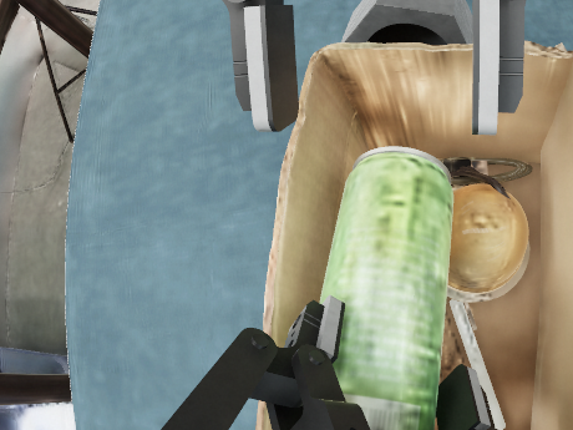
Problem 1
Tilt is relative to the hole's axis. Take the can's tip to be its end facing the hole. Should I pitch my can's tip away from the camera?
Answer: Yes.
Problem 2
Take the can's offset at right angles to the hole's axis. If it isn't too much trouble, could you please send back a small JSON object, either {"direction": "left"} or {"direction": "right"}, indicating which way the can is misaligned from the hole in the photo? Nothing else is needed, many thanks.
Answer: {"direction": "right"}
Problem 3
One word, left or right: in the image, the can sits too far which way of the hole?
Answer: right
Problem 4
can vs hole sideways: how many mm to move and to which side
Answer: 9 mm, left
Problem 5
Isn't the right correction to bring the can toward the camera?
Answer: Yes
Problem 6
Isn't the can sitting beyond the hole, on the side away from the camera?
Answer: Yes
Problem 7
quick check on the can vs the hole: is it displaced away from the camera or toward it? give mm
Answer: away from the camera, 4 mm
